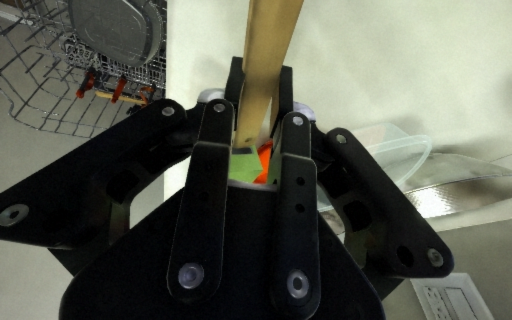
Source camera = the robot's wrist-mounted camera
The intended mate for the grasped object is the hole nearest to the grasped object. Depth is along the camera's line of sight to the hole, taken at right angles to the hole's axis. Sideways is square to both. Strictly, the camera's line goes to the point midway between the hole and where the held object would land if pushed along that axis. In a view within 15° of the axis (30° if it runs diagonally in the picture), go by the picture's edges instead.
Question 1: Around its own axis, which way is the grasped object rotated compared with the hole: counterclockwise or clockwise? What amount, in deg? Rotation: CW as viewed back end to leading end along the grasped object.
0°
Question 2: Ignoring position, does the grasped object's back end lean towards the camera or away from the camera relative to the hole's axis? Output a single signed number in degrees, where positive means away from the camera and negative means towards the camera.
-19
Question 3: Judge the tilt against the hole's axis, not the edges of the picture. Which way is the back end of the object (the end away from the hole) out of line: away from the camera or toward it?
Toward it
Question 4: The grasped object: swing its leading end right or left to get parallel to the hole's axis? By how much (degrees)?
left, 7°
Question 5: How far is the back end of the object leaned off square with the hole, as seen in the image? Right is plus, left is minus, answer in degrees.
-7°
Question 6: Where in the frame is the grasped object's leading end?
(243, 144)
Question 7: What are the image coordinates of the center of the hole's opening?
(240, 150)
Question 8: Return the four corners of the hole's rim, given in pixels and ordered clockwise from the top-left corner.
(228, 147), (250, 147), (252, 153), (230, 154)
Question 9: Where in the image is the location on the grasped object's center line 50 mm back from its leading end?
(249, 119)
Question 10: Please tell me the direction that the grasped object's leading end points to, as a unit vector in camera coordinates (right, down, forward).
[-0.16, 0.32, 0.93]
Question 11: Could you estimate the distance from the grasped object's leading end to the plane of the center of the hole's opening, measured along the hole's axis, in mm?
9.7 mm
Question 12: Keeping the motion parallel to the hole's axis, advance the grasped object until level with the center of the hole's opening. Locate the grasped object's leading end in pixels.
(240, 150)
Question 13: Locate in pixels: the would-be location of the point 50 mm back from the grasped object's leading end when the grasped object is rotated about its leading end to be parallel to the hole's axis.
(264, 109)
